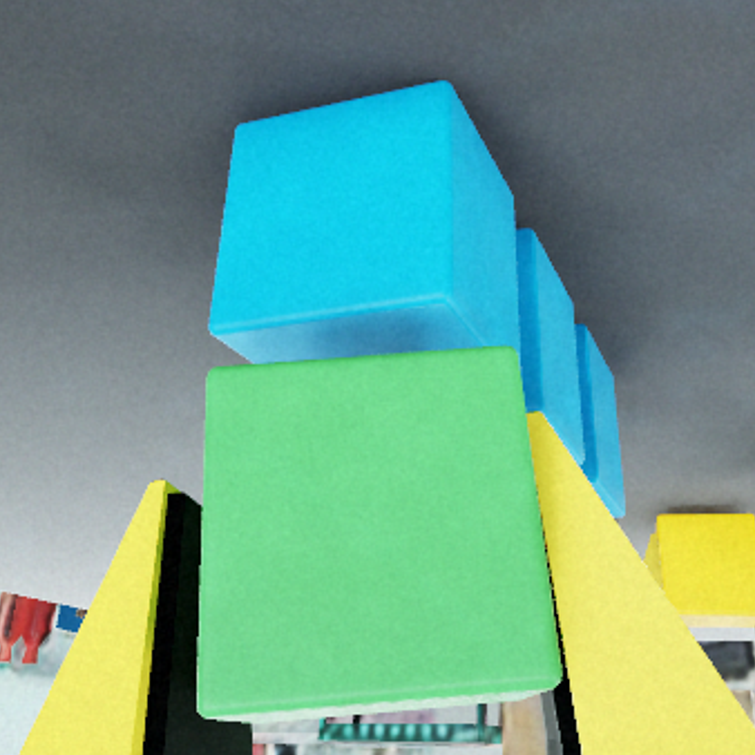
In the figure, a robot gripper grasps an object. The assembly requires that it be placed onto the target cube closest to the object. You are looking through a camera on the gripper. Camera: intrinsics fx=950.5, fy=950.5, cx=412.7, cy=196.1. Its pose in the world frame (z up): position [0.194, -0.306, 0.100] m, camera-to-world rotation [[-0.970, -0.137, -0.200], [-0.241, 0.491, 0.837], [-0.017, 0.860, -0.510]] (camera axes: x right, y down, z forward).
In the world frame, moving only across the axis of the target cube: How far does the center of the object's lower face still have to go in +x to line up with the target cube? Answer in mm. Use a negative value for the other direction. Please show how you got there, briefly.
Move right ≈ 0.4 mm, along [-0.98, -0.19, 0.00]
Move away from the camera ≈ 10.3 mm, along [-0.19, 0.98, 0.00]
x: 0.4 × -0.98 + 10.3 × -0.19 = -2.3 mm
Answer: -2.3
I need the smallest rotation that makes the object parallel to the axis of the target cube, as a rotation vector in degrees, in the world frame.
[0, 5, 0]
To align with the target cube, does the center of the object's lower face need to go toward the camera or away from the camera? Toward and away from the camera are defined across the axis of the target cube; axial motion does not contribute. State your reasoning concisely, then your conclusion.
Leading end at [368, 400], target cube at [373, 363]
Gap along the axis ≈ 8.1 mm
Pushed straight on, it lands at [371, 331]
Its miss has a component of 32.2 px toward the camera
Scale that way ≈ 3.14 px/mm
Offset = 32.2 / 3.14 = 10.3 mm
Answer: Away
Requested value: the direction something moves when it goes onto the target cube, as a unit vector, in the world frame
[0.00, 0.00, -1.00]
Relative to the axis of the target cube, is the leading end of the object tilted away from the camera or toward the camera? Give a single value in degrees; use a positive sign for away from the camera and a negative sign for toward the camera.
-1
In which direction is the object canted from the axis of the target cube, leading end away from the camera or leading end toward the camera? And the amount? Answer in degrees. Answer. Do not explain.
Toward, 1°
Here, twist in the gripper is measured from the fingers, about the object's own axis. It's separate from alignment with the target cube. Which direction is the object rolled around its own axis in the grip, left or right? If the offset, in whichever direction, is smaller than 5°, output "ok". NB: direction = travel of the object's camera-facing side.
Right
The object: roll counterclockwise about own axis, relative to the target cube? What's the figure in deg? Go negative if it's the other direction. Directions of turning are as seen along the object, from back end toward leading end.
-20
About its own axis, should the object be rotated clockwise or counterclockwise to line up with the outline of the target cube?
Counterclockwise
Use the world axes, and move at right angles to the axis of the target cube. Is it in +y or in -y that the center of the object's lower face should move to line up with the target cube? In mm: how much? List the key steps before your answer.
Move right ≈ 0.4 mm, along [-0.98, -0.19, 0.00]
Move away from the camera ≈ 10.3 mm, along [-0.19, 0.98, 0.00]
y: 0.4 × -0.19 + 10.3 × 0.98 = 10.0 mm
Answer: +y, 10.0 mm
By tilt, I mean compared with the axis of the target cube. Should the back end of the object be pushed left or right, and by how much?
Left, 5°
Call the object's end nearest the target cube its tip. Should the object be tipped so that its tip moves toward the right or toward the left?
Its tip should move toward the right.
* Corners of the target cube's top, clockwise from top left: [201, 333], [450, 298], [524, 390], [315, 412]
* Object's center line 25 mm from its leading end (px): [383, 652]
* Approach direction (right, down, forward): [0.02, -0.86, 0.51]
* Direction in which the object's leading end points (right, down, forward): [-0.08, -0.87, 0.49]
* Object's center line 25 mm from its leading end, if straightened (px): [358, 652]
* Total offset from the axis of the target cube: 10.3 mm
